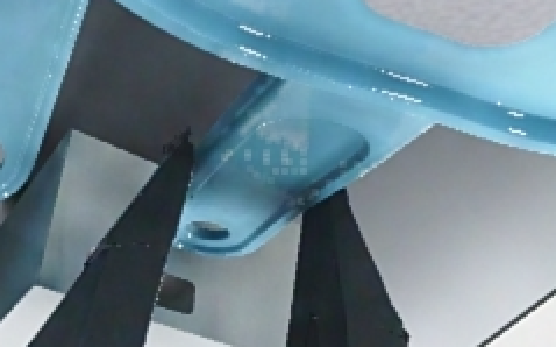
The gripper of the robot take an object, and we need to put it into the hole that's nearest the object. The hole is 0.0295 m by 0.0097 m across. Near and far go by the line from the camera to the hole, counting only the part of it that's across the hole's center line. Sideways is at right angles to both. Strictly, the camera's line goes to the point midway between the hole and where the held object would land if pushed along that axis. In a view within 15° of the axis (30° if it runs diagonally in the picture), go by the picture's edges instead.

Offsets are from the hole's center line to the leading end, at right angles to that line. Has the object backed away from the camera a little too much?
Yes
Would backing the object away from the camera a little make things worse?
Yes
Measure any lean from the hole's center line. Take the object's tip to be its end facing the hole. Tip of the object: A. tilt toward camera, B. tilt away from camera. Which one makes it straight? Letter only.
A
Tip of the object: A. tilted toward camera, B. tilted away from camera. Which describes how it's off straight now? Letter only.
B
